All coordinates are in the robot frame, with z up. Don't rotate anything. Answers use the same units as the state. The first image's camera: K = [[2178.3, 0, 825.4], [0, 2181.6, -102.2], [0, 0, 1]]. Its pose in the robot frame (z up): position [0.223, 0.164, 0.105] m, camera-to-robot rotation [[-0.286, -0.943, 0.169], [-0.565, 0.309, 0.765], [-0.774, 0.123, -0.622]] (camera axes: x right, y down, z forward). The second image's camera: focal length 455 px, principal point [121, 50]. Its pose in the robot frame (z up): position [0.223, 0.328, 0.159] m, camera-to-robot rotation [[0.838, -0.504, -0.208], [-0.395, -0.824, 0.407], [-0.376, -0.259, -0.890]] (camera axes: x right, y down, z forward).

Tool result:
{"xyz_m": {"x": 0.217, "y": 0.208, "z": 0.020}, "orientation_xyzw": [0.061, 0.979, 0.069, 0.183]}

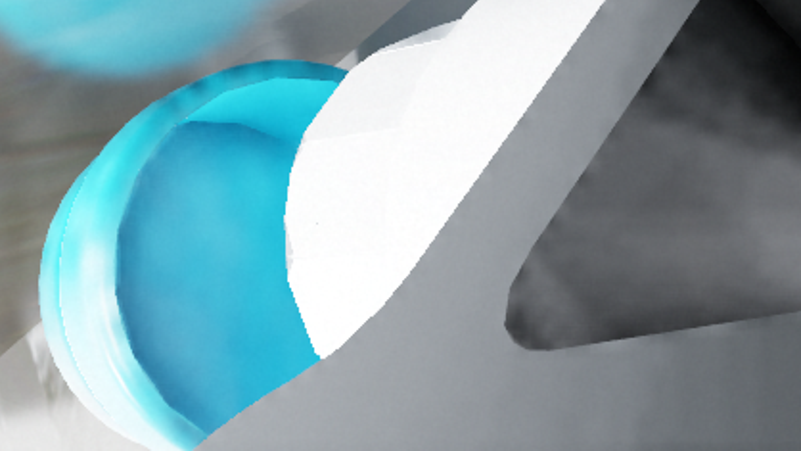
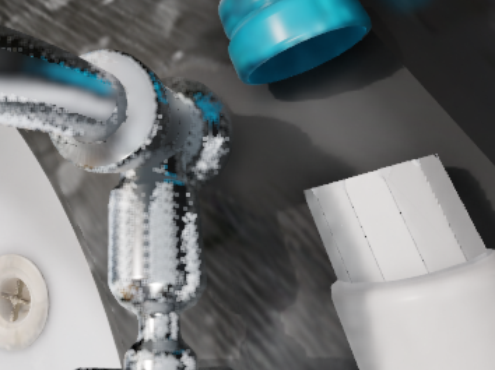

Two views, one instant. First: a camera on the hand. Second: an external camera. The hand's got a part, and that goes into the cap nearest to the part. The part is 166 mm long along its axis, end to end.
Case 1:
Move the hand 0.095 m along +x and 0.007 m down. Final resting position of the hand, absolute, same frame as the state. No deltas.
{"x": 0.312, "y": 0.208, "z": 0.013}
